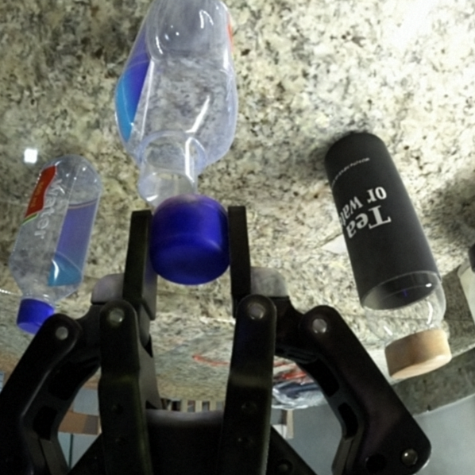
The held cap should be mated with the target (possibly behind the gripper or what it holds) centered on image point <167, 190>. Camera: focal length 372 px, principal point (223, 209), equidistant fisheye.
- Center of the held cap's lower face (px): (190, 222)
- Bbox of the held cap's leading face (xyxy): [152, 193, 229, 246]
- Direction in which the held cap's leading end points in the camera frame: [-0.03, -0.70, 0.71]
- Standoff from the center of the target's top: 14.6 mm
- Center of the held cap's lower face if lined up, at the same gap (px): (164, 217)
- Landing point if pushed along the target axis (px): (191, 194)
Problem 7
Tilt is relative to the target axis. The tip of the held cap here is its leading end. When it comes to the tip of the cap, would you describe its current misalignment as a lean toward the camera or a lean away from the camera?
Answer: Away
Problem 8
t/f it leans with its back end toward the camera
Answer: true
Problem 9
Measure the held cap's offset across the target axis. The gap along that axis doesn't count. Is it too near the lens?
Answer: No
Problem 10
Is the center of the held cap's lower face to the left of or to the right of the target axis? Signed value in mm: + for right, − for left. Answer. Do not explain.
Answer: +10.4
